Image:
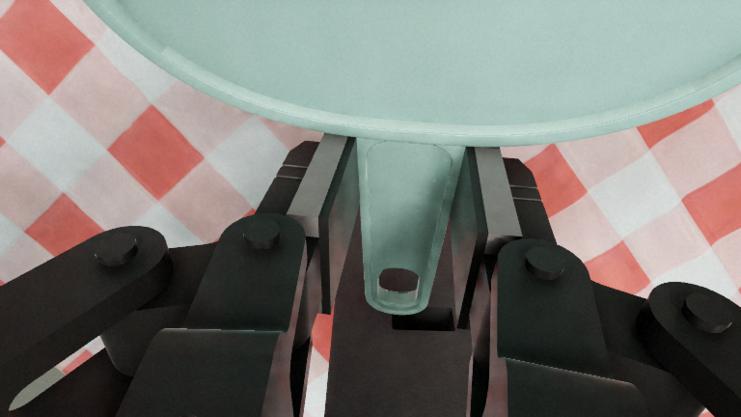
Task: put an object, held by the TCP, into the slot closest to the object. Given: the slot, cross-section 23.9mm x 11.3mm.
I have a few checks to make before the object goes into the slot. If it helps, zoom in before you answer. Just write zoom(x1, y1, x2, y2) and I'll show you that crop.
zoom(220, 67, 570, 417)
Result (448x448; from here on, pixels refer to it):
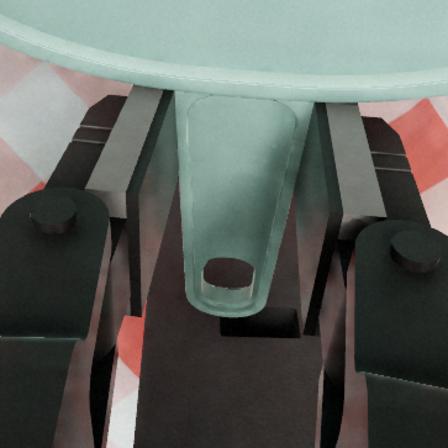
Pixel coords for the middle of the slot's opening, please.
[259, 321]
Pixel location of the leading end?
[225, 304]
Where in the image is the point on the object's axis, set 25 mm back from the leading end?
[229, 253]
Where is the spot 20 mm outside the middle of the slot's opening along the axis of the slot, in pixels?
[266, 277]
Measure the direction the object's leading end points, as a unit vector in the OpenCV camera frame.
[0.00, 0.63, 0.77]
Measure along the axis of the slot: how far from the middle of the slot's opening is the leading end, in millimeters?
22.4 mm
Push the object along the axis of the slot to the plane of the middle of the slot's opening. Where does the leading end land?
[220, 354]
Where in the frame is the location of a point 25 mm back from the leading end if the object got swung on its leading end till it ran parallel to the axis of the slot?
[232, 236]
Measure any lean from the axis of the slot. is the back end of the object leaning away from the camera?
no
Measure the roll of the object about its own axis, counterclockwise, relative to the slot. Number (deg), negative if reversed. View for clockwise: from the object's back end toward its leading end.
-6
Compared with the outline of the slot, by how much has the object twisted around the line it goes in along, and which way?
Clockwise, 6°.
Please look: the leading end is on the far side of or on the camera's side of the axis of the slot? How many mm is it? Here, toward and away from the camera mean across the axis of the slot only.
13.8 mm to the camera's side
